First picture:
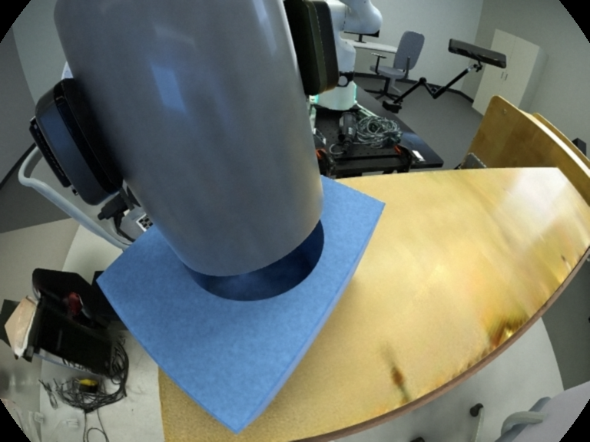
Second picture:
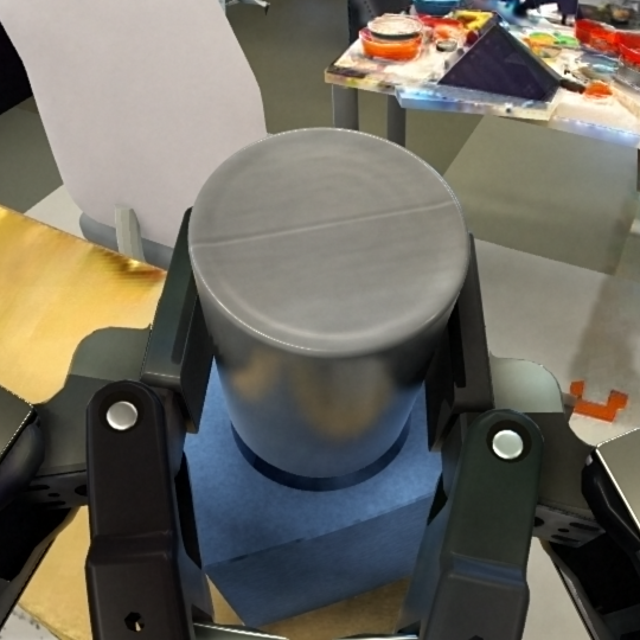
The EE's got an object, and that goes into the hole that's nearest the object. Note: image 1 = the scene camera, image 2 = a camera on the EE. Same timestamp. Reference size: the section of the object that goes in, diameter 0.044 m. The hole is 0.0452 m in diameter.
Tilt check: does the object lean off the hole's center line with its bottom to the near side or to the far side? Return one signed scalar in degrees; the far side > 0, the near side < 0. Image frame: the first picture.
-10
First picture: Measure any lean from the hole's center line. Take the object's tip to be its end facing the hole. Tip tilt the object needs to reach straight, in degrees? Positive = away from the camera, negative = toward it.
+10°
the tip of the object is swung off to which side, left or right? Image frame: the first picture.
right
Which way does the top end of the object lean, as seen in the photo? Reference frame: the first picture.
Left
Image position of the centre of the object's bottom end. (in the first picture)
x=244, y=211
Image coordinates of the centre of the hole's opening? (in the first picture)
x=249, y=232
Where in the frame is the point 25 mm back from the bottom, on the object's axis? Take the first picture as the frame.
x=208, y=128
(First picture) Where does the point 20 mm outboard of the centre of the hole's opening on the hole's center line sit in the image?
x=239, y=181
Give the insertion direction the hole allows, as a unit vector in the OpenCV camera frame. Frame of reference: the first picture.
[-0.02, 0.65, 0.76]
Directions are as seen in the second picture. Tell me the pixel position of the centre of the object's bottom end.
x=317, y=389
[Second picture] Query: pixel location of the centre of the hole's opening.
x=319, y=411
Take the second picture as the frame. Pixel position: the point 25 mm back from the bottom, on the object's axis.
x=322, y=340
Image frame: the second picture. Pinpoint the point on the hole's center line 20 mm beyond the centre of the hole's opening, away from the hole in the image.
x=312, y=360
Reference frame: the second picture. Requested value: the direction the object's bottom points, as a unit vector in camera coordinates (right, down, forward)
[-0.13, 0.67, 0.73]
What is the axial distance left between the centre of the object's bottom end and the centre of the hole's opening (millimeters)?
9.4
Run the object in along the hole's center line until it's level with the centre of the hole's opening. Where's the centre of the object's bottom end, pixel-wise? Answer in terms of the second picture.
x=320, y=411
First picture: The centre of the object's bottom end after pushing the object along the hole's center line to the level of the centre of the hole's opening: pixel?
x=248, y=232
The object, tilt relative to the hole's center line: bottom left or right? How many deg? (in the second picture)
5° left
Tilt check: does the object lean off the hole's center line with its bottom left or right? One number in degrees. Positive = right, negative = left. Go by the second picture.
-5
